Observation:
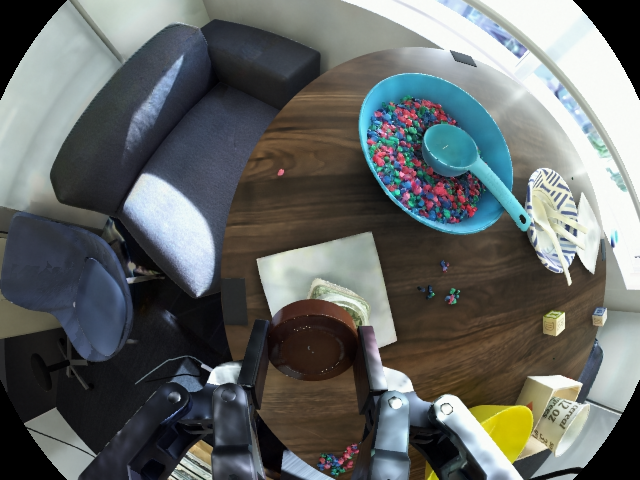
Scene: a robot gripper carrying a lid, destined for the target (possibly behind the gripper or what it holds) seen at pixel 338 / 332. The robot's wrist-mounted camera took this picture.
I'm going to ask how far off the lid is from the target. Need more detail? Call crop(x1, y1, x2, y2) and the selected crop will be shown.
crop(190, 220, 420, 450)
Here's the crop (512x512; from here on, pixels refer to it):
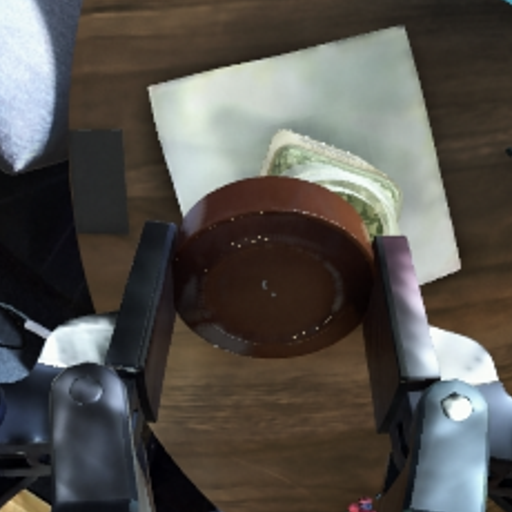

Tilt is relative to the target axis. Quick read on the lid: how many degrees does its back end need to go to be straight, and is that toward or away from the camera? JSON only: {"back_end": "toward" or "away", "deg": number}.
{"back_end": "toward", "deg": 23}

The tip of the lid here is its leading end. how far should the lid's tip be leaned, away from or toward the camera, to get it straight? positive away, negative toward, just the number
+23°

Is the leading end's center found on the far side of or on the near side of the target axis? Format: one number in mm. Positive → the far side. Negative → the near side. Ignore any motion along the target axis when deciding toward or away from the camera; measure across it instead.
-6

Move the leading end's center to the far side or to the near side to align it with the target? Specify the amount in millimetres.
far side, 6 mm

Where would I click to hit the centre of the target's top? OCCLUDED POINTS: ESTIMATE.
(330, 250)

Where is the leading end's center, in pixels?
(272, 258)

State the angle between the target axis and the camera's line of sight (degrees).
18°

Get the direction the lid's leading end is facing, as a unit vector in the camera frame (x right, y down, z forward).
[-0.04, -0.30, 0.95]

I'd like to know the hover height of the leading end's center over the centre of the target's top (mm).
16 mm

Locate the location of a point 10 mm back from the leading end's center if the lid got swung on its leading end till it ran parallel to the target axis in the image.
(273, 272)

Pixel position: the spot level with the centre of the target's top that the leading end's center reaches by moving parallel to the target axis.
(272, 240)

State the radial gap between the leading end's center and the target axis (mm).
15 mm
